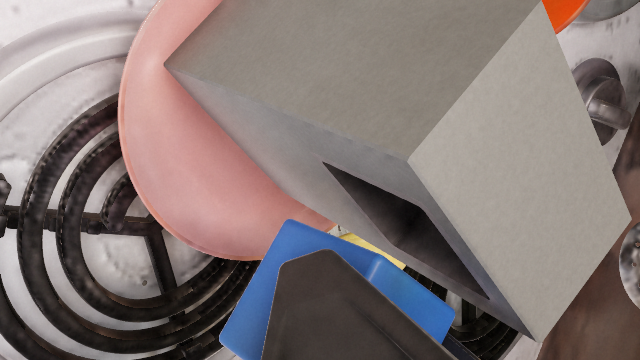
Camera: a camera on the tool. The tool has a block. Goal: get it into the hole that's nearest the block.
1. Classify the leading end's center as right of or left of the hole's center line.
Left
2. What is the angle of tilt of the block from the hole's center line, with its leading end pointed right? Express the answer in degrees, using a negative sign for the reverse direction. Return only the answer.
-11.1
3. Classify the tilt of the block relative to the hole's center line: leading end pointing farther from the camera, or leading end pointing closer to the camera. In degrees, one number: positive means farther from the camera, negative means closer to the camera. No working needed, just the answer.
-1.1
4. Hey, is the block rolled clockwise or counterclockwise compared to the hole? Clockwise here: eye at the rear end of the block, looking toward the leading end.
Clockwise
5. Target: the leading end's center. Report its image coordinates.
[371, 263]
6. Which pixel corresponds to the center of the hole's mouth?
[404, 229]
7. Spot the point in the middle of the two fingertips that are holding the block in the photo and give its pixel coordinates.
[352, 285]
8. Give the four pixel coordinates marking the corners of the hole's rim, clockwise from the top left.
[319, 159], [421, 207], [492, 301], [392, 244]
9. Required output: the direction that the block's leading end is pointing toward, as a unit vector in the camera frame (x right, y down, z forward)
[0.48, -0.85, 0.19]
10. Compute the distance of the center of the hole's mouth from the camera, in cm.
13.1 cm
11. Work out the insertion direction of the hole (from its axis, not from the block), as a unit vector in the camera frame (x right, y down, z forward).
[0.64, -0.74, 0.18]
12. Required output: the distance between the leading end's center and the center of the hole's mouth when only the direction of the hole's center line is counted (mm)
9 mm
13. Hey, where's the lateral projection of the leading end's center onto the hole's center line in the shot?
[375, 264]
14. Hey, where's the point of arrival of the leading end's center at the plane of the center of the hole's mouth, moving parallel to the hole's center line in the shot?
[399, 228]
